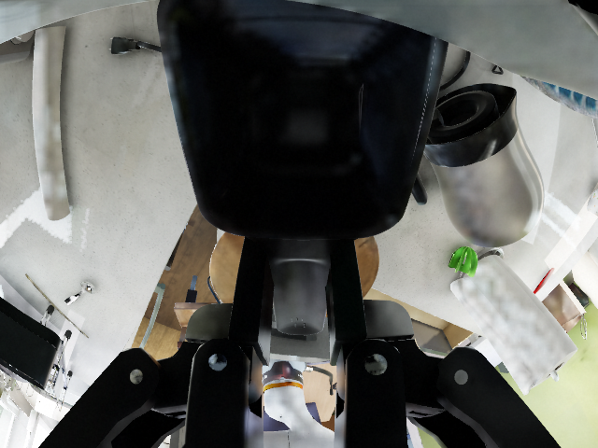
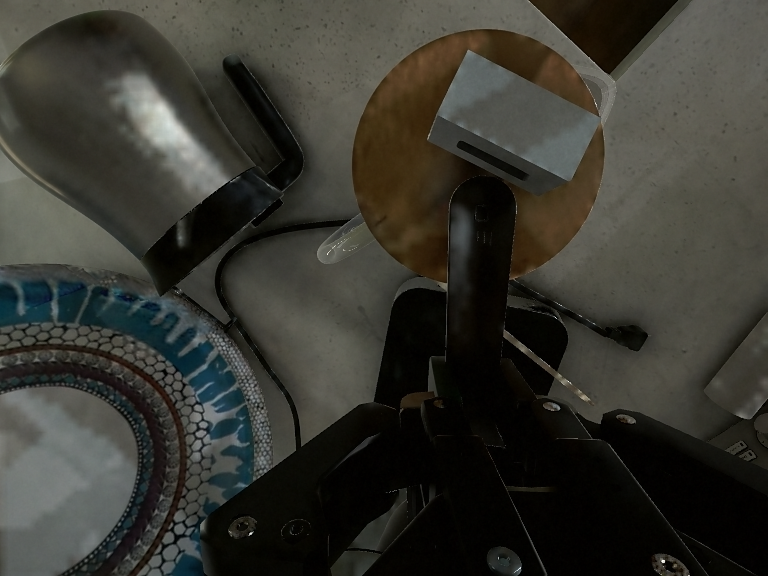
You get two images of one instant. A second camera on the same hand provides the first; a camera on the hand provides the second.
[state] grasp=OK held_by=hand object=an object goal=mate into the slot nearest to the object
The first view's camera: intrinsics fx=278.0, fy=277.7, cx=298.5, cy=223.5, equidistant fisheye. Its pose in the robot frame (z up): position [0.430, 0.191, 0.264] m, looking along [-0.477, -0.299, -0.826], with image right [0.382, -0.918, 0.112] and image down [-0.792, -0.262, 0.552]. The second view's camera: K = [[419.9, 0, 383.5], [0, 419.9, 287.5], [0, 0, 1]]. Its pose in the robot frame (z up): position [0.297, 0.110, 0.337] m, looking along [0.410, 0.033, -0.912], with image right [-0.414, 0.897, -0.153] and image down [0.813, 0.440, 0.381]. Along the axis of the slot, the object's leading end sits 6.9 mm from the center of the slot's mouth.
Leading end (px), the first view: (299, 332)
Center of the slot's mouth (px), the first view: (294, 332)
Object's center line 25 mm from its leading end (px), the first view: (300, 320)
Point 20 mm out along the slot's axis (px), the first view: (308, 325)
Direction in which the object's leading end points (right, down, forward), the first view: [-0.01, 0.59, 0.81]
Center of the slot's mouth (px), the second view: (493, 161)
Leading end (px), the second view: (484, 176)
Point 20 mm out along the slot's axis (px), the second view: (469, 209)
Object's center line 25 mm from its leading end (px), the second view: (480, 244)
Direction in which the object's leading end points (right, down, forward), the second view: [0.06, -1.00, -0.05]
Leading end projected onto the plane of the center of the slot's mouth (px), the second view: (493, 159)
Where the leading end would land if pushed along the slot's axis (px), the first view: (295, 334)
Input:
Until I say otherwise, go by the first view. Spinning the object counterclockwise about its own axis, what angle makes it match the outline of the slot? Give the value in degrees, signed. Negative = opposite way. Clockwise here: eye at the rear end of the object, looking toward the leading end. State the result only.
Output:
-1
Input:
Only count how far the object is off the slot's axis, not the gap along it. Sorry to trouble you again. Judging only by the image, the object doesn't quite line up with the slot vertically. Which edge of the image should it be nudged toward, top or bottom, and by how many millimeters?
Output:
Top, 1.5 mm
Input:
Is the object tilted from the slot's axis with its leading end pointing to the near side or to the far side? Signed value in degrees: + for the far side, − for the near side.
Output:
19
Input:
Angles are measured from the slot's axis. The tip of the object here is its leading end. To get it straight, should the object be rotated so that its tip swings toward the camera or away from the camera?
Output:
Toward the camera
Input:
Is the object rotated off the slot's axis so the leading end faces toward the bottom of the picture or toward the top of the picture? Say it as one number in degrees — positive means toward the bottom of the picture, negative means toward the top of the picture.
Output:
13
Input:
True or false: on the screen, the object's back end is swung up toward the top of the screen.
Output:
True
